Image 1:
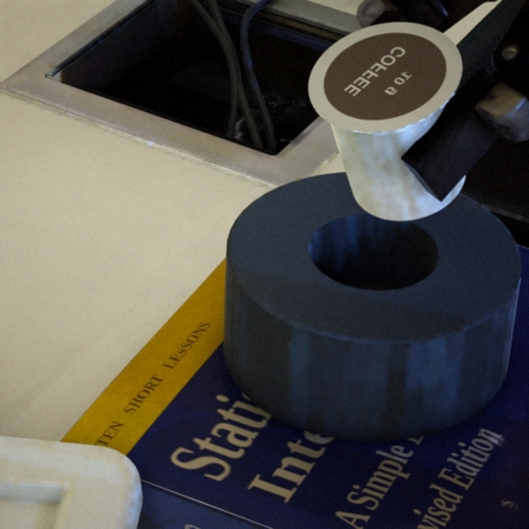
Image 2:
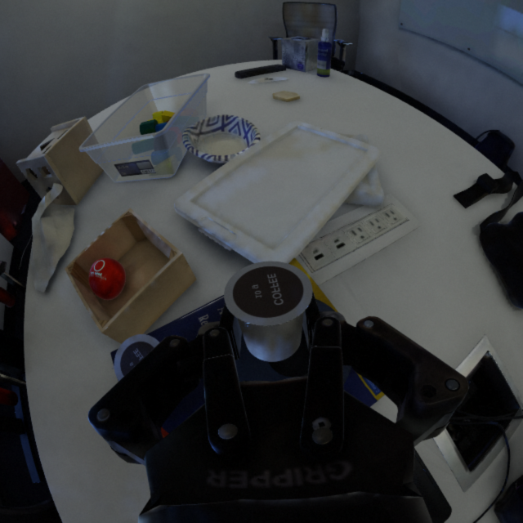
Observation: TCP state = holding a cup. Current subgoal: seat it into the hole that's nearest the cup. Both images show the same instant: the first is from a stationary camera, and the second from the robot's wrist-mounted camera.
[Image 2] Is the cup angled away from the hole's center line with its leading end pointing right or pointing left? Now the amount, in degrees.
2 deg right

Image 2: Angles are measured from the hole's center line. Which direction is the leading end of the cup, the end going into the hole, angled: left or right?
right

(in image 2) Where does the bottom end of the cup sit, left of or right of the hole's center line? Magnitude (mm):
16 mm left

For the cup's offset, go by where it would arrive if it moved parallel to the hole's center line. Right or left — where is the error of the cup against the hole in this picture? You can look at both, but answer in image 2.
Left

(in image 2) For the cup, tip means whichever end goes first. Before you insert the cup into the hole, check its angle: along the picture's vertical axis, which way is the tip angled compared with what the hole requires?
Down

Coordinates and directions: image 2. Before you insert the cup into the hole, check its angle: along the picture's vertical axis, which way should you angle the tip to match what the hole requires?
Up
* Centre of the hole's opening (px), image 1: (374, 251)
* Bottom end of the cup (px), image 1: (409, 179)
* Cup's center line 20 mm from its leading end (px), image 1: (399, 136)
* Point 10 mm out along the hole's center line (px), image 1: (376, 227)
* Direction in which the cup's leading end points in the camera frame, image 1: [0.21, 0.65, 0.73]
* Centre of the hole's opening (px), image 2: (293, 350)
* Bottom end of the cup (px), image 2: (273, 338)
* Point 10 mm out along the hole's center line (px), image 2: (293, 347)
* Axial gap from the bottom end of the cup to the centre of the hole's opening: 38 mm
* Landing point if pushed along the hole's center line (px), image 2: (273, 350)
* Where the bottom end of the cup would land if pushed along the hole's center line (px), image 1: (399, 274)

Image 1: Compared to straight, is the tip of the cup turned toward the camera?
No

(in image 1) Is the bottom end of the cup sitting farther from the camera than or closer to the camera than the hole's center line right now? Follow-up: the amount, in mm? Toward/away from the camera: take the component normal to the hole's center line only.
12 mm closer
